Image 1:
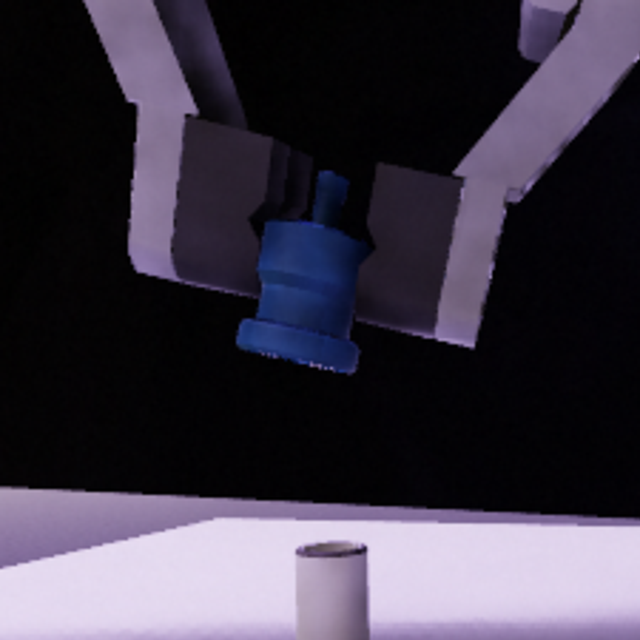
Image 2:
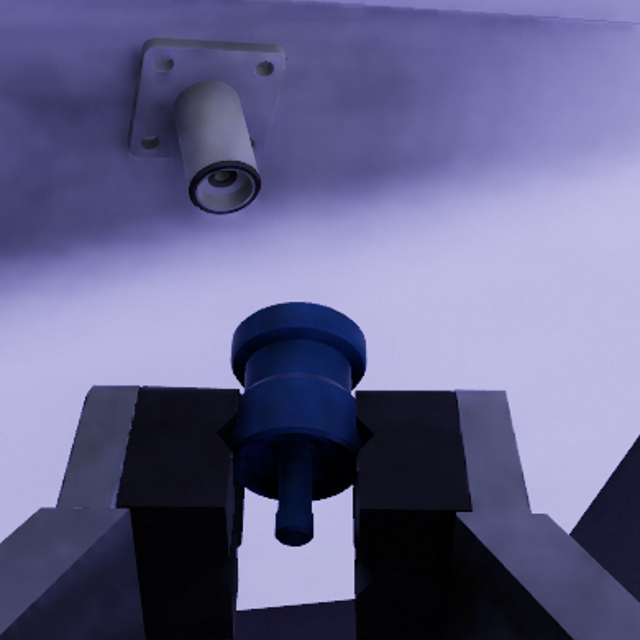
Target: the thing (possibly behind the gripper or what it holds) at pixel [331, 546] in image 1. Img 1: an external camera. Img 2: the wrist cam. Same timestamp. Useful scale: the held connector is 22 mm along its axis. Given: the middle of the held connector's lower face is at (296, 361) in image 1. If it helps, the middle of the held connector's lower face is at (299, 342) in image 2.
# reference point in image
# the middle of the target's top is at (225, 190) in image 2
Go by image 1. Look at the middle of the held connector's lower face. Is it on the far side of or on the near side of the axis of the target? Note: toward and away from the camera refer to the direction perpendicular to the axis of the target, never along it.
far side
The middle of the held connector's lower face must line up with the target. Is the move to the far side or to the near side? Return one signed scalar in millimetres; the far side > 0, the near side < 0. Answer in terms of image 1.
-2.6
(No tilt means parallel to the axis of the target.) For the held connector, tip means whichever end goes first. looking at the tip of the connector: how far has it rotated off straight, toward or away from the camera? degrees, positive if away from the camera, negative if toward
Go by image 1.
+3.4°
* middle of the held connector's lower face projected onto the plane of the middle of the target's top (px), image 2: (261, 196)
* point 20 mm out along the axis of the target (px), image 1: (328, 373)
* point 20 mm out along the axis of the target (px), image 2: (256, 326)
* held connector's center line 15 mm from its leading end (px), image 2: (295, 471)
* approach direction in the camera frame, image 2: [-0.20, -0.68, 0.70]
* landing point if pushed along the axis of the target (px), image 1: (300, 544)
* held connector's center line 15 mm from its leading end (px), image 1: (322, 234)
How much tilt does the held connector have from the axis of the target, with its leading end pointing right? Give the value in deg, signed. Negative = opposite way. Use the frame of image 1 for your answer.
-12.5
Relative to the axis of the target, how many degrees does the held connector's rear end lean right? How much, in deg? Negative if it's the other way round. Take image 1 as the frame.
12.5
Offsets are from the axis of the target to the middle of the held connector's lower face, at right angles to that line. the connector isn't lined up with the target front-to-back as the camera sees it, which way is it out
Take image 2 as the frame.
back, away from the camera
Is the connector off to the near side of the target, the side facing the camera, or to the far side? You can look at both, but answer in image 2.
far
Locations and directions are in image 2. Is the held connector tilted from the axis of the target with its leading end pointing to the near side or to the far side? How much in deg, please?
2.4° to the far side
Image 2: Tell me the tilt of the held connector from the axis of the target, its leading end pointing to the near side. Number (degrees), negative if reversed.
-2.4
